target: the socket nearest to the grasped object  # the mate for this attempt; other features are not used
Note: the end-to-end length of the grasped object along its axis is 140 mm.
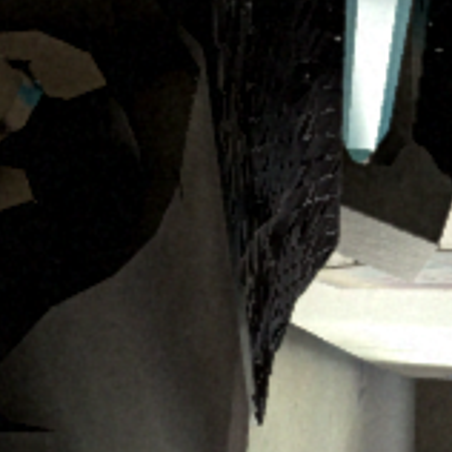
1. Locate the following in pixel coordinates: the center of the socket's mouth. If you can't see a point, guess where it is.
(378, 142)
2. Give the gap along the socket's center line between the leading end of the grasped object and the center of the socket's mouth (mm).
3
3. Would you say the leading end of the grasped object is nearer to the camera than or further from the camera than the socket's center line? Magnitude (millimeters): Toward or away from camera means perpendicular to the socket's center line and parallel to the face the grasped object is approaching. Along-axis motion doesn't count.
5 mm nearer
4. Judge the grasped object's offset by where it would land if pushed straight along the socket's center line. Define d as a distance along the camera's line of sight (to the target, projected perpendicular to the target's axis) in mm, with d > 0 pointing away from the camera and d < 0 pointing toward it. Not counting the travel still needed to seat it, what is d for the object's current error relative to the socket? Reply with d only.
-5
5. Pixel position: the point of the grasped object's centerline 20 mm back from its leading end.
(363, 110)
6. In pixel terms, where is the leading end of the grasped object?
(358, 161)
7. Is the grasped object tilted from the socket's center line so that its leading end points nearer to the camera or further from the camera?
nearer
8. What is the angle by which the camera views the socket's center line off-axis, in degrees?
17
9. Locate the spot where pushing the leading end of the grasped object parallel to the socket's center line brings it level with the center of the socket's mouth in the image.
(357, 165)
